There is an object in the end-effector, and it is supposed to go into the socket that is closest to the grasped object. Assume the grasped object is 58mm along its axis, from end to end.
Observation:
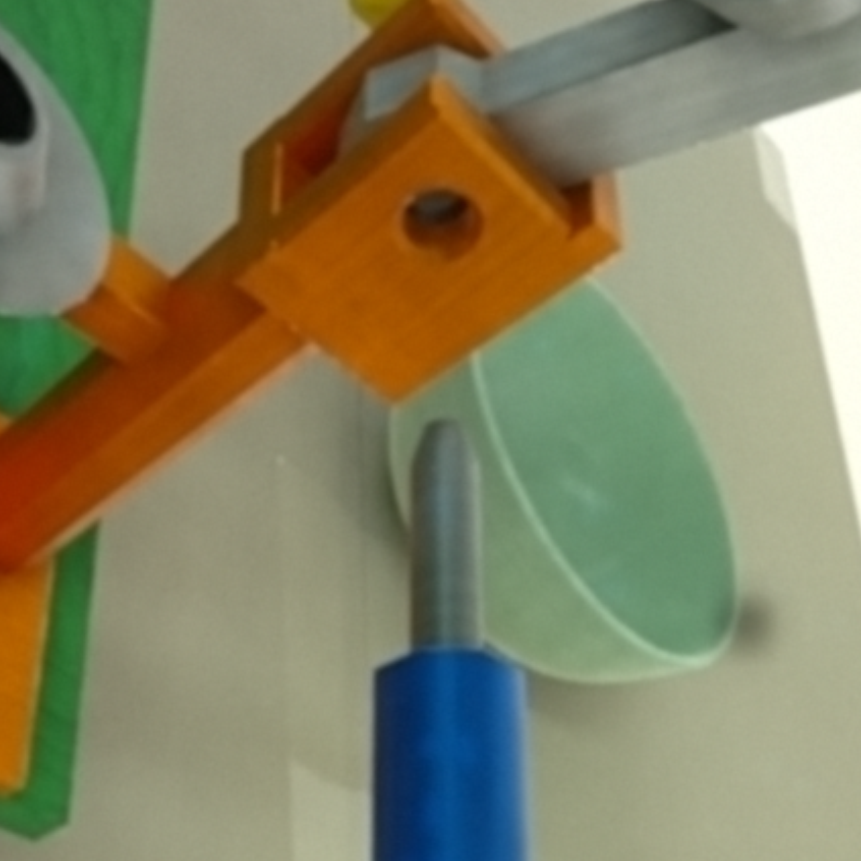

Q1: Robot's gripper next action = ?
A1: Tilt the object's rear end 5.9 degrees to the near side, pivoting on its leading end. Move the object 0.0053 m to the near side. Then guide it straight in.
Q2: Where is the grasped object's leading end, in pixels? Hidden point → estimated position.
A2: (443, 428)
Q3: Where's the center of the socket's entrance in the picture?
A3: (437, 225)
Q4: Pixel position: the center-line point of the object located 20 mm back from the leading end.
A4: (445, 632)
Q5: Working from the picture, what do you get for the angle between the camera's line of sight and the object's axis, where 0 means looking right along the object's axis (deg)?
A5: 54.0
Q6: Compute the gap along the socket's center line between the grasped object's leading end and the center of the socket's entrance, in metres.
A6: 0.0188
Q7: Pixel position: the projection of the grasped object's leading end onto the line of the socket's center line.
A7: (440, 384)
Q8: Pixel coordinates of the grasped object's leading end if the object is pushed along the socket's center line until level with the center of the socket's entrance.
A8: (440, 272)
